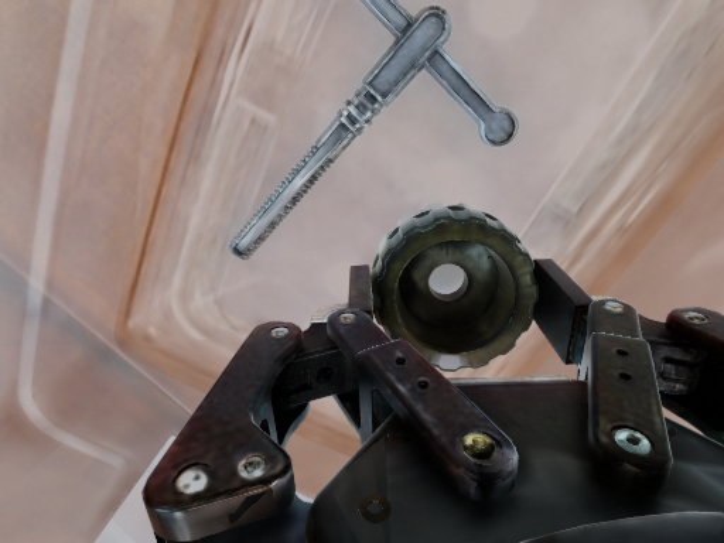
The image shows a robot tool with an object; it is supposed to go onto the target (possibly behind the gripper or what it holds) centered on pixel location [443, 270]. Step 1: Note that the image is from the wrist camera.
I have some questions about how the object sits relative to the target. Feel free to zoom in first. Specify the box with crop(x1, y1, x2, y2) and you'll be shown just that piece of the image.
crop(320, 130, 570, 380)
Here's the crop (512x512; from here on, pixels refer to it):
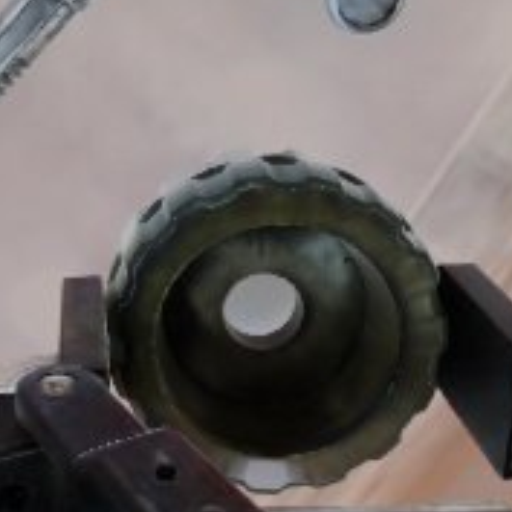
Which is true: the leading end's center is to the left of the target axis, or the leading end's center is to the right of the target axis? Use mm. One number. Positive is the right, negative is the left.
0.3
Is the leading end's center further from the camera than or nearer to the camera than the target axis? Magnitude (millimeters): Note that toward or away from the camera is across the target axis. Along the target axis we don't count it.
nearer, 0.1 mm
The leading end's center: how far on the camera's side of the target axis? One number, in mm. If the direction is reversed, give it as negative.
0.1
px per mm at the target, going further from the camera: 4.4
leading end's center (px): (257, 298)
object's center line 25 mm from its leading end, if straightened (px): (274, 353)
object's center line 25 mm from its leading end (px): (273, 336)
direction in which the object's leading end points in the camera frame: [0.07, -0.26, 0.96]
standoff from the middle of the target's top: 6.6 mm
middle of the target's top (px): (252, 286)
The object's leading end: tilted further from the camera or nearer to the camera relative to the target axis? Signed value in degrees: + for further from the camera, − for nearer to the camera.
7
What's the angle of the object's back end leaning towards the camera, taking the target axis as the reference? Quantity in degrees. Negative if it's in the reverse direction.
7
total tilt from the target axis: 7 deg
